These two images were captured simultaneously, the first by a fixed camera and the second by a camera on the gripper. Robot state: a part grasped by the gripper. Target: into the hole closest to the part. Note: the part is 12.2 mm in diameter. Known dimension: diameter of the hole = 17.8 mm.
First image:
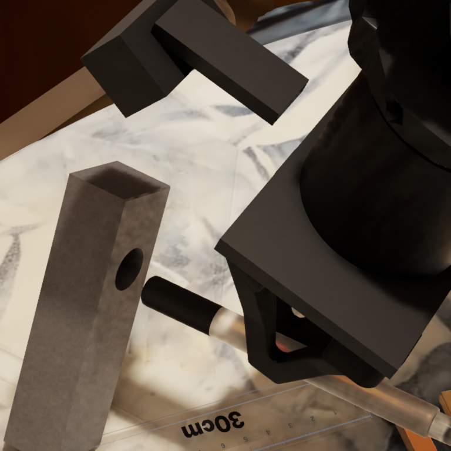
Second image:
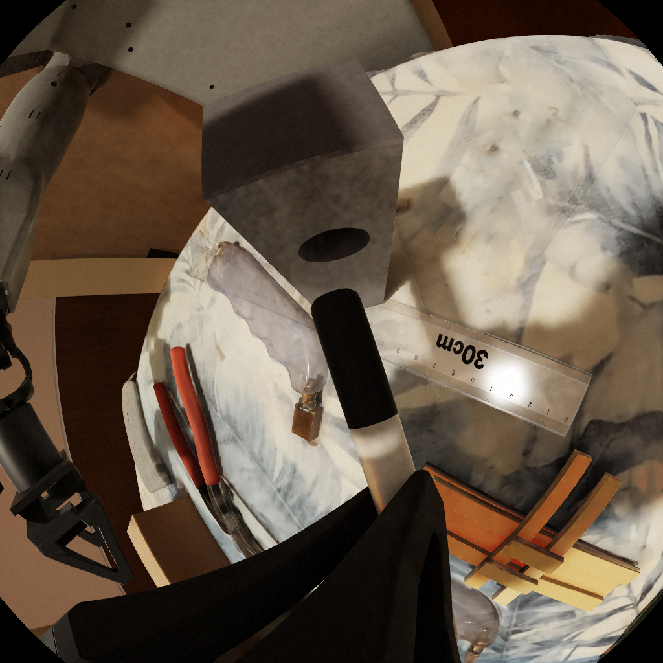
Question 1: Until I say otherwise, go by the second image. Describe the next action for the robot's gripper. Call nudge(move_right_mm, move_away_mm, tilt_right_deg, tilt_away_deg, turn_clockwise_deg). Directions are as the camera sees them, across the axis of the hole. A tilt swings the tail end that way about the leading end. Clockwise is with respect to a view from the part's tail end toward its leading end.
nudge(3.4, -2.3, -5, 0, 0)
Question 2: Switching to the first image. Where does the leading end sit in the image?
(147, 288)
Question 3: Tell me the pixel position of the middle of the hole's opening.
(129, 269)
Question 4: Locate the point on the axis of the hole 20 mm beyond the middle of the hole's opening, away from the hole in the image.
(171, 291)
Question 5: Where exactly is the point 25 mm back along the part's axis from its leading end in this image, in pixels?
(204, 315)
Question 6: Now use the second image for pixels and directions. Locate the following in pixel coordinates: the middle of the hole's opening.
(334, 246)
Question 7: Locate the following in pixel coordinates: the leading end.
(332, 296)
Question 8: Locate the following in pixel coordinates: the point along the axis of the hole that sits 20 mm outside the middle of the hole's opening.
(354, 325)
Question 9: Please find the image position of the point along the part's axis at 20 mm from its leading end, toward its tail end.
(359, 376)
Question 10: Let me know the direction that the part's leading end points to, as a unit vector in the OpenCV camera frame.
[-0.31, -0.94, 0.15]
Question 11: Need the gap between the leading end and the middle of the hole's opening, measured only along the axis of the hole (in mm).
11.5 mm
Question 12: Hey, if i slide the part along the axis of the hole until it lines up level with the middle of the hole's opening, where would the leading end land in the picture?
(322, 253)
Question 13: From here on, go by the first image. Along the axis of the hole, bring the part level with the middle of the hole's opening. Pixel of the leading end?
(122, 276)
